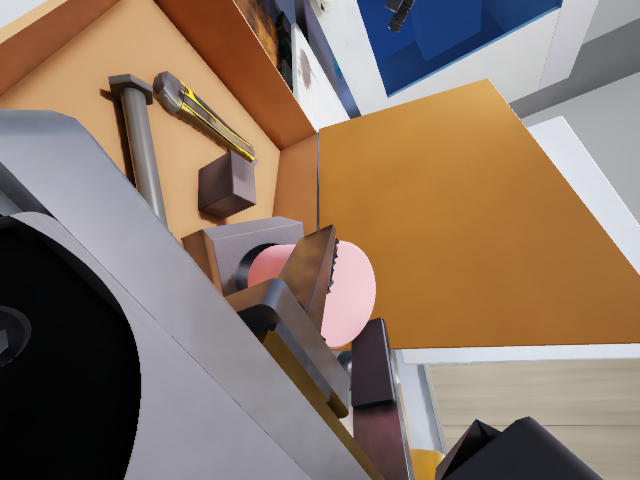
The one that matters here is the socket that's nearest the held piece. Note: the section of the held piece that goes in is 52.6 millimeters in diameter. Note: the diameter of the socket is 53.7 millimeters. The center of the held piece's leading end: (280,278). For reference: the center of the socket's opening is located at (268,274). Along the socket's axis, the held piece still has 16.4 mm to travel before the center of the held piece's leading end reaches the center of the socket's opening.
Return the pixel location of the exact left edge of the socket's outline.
(235,281)
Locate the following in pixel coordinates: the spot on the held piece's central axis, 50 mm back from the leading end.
(317,288)
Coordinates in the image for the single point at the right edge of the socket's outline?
(297,268)
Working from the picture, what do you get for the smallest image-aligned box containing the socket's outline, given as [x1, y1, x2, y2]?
[235, 243, 297, 305]
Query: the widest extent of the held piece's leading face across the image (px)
68 px
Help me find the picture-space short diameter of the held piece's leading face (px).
59 px
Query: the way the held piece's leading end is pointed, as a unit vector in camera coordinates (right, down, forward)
[-0.59, 0.01, 0.81]
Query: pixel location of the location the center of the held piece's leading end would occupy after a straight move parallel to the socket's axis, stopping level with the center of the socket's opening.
(272,271)
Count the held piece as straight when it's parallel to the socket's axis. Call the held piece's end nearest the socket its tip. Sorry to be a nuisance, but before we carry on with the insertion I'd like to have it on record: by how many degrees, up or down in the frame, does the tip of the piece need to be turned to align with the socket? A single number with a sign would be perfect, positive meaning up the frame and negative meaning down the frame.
+10.6°
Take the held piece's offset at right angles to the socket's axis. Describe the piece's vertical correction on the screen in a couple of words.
Move it down
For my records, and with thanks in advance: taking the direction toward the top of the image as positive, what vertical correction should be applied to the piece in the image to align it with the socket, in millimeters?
-2 mm
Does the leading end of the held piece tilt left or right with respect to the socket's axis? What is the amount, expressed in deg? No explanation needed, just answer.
Left, 4.4°
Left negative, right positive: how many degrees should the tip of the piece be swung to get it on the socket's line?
4.4°
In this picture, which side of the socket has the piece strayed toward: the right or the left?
It has strayed toward the right.
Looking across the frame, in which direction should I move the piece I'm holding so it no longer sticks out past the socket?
To the left.
